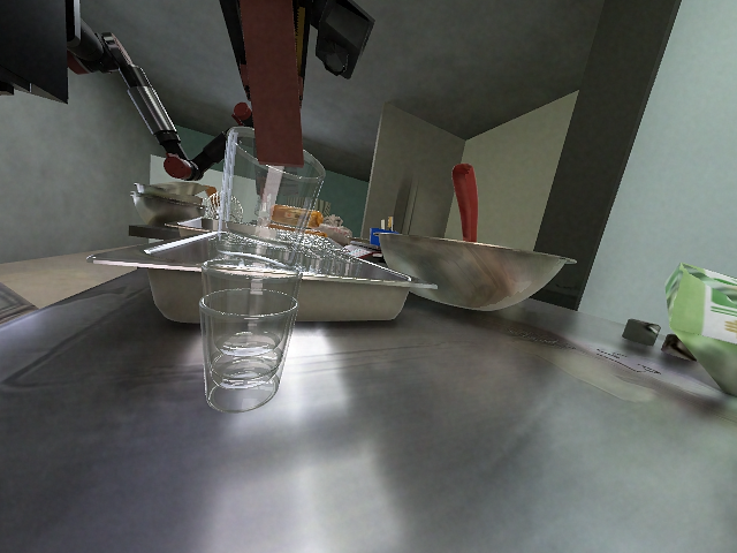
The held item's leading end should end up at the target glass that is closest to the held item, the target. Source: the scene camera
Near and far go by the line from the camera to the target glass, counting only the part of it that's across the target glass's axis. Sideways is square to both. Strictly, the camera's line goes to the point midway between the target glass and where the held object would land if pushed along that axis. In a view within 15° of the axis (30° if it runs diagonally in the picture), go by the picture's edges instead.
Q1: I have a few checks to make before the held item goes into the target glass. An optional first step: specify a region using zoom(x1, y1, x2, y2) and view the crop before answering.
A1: zoom(170, 130, 340, 300)
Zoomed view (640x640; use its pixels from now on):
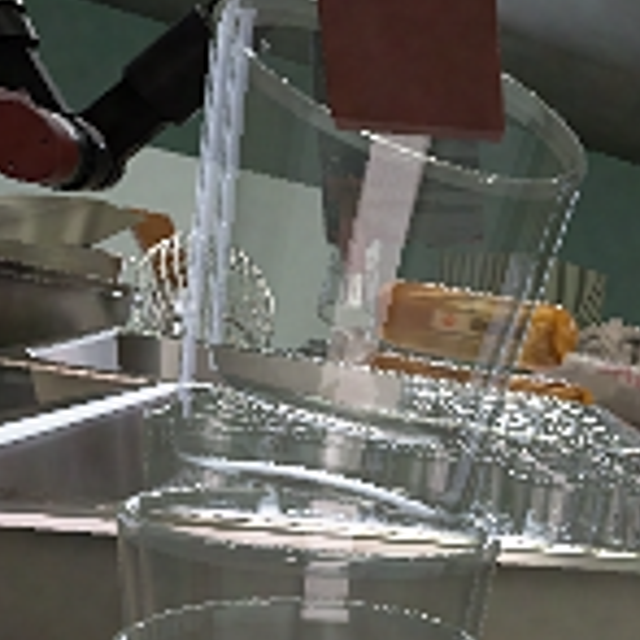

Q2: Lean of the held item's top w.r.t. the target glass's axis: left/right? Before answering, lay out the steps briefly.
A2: Bottom at [326, 489]
50 mm back along its center line: [399, 168]
If it were straight, that would be at [358, 148]
The difference has a component of 44.0 px right
At about 7.66 px/mm, that's 44.0 / 7.66 = 5.7 mm
Its top leans asin(5.7 / 50) = 7° that way, so its bottom points left
=> right

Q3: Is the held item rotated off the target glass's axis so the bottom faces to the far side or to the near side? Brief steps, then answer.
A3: If it were straight, the held item would be seen about 81° from end-on
It's seen about 86° from end-on
Its top leans 86 - 81 = 5° to the far side, so its bottom points to the near side
=> near side
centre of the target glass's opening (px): [327, 518]
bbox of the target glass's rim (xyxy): [135, 488, 488, 554]
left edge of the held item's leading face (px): [172, 457]
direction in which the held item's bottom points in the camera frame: [-0.24, 0.97, 0.04]
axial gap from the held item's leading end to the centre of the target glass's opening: 4.3 mm
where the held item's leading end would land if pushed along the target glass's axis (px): [323, 517]
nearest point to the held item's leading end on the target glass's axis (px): [330, 490]
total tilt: 8°
